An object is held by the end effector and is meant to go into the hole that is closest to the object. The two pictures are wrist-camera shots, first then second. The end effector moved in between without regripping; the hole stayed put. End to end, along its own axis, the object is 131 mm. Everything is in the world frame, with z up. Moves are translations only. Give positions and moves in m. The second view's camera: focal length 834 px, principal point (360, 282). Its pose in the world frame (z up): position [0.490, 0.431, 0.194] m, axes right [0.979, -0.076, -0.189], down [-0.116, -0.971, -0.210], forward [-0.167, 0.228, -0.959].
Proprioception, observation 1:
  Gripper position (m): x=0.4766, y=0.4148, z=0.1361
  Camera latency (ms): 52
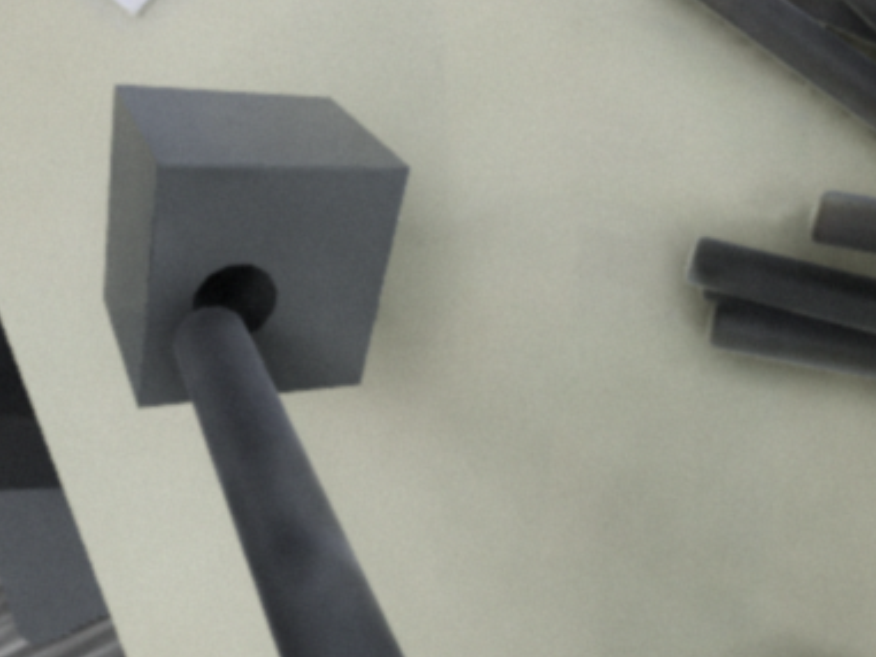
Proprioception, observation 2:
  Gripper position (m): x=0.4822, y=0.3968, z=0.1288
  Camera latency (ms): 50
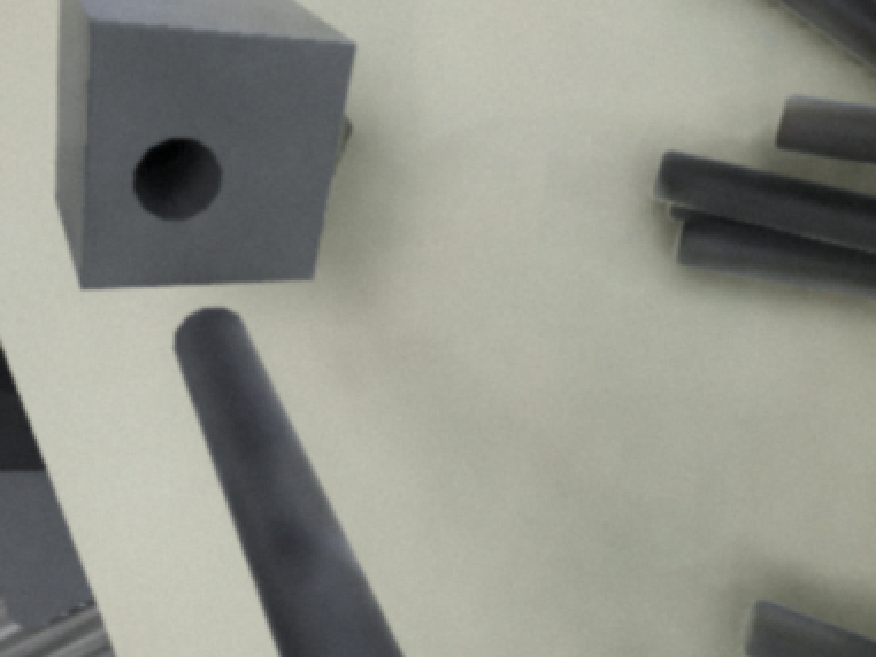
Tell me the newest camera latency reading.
50 ms
